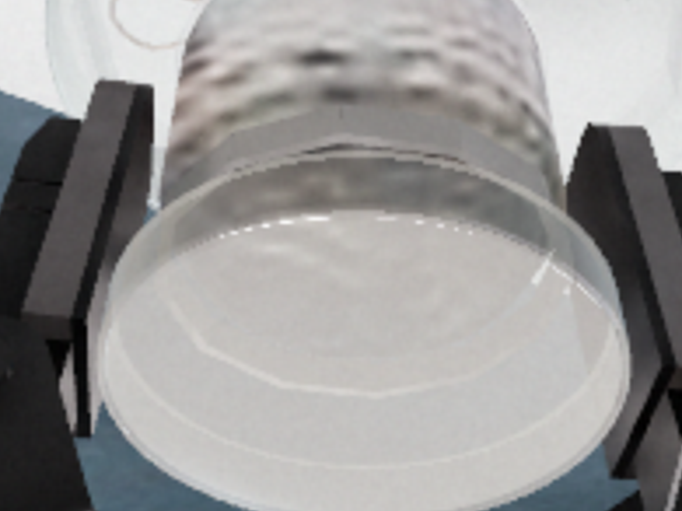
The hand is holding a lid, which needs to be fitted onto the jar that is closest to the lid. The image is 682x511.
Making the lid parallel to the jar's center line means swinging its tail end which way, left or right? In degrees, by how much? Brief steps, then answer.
Leading end at (361, 330)
10 mm back along its center line: (361, 409)
If it were straight, that would be at (362, 410)
The difference has a component of 0.2 px left
At about 9.22 px/mm, that's 0.2 / 9.22 = 0.0 mm
Its tail end leans asin(0.0 / 10) = 0° that way
Answer: 0 degrees

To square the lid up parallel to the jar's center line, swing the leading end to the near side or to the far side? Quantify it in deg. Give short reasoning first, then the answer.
Leading end at (361, 330)
10 mm back along its center line: (361, 409)
If it were straight, that would be at (362, 410)
The difference has a component of 1.2 px to the near side
At about 5.12 px/mm, that's 1.2 / 5.12 = 0.2 mm
Its tail end leans asin(0.2 / 10) = 1° that way, so its leading end points to the far side
Answer: near side, 1 degree

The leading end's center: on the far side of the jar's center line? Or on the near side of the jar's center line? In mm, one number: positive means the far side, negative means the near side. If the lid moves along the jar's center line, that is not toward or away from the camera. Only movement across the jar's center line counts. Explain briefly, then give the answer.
Leading end at (361, 330), jar at (361, 280)
Gap along the axis ≈ 10.2 mm
Pushed straight on, it lands at (361, 258)
Its miss has a component of 22.0 px to the near side
Scale that way ≈ 5.1 px/mm
Offset = 22.0 / 5.1 = 4.3 mm
Answer: -4.3

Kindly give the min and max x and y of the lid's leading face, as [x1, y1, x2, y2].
[107, 151, 619, 469]

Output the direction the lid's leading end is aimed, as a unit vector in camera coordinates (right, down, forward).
[0.02, -0.59, 0.81]
